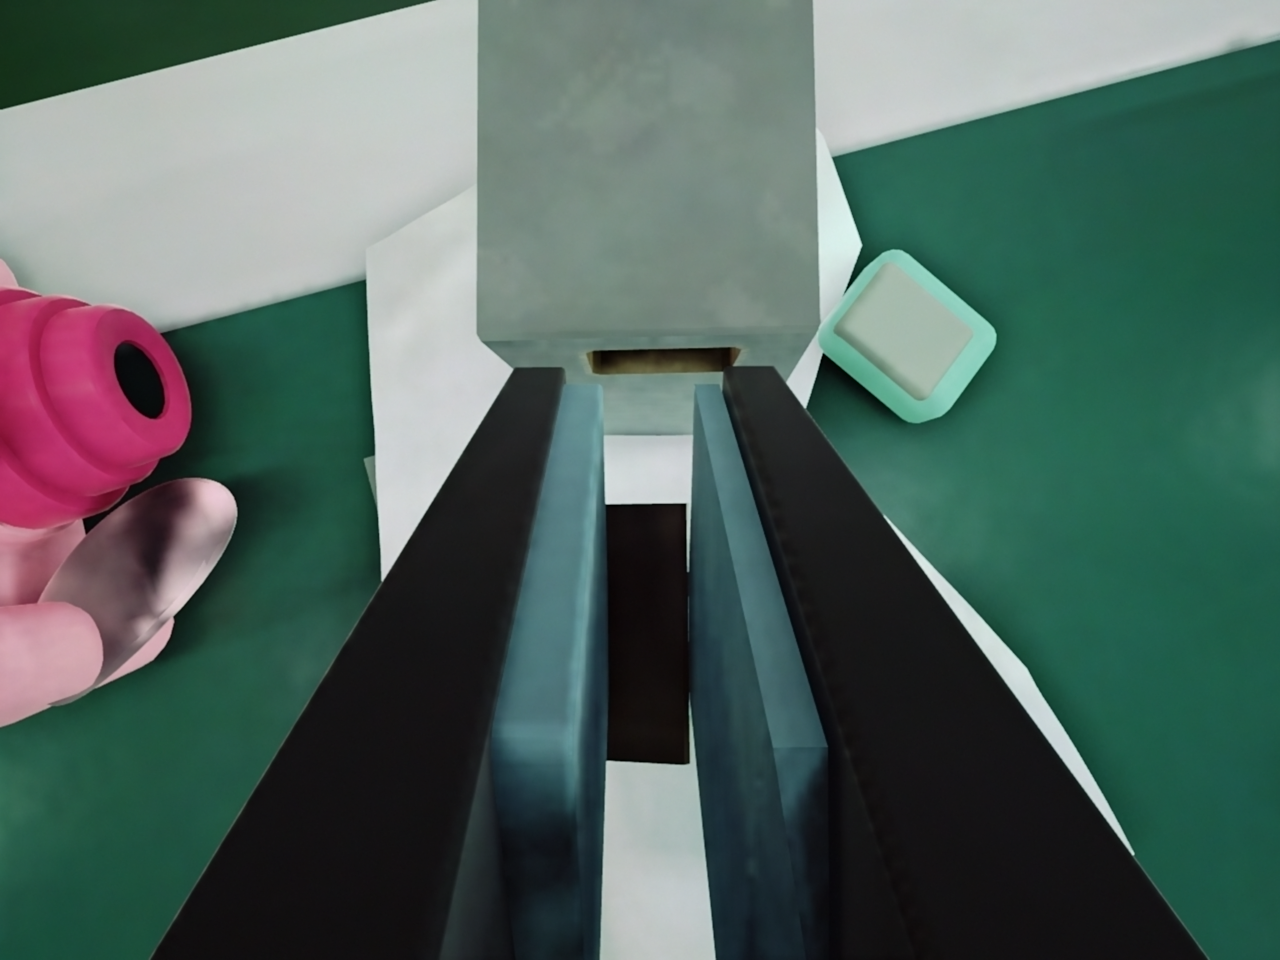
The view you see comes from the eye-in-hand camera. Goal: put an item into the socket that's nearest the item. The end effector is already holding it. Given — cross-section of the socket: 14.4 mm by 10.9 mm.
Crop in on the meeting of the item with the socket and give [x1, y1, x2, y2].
[290, 110, 1000, 820]
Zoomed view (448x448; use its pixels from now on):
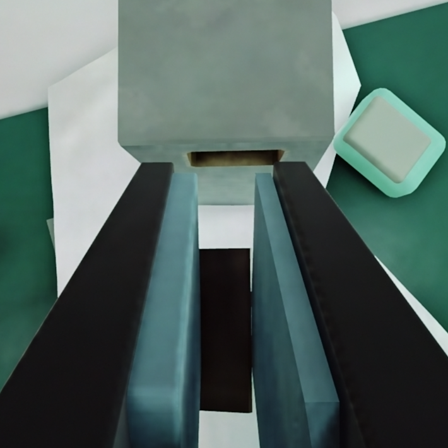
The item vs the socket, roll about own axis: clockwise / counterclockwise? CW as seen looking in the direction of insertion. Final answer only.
Counterclockwise
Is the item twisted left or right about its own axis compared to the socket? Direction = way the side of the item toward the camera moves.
Left
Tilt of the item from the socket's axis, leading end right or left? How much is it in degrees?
0°
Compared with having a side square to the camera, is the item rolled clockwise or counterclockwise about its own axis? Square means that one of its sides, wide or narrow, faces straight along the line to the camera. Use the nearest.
Counterclockwise
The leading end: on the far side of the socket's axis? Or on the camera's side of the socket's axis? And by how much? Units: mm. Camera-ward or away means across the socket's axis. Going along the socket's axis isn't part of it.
0 mm
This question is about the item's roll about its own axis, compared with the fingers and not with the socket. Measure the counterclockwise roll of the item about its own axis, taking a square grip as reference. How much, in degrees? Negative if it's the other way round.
12
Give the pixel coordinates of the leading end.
(222, 248)
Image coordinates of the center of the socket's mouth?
(234, 159)
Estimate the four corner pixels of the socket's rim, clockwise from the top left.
(181, 151), (285, 149), (281, 165), (191, 167)
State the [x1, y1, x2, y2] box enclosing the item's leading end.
[188, 247, 254, 248]
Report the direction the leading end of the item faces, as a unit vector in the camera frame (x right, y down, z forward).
[-0.01, -1.00, 0.04]
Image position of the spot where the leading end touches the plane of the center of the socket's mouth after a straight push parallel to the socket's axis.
(221, 158)
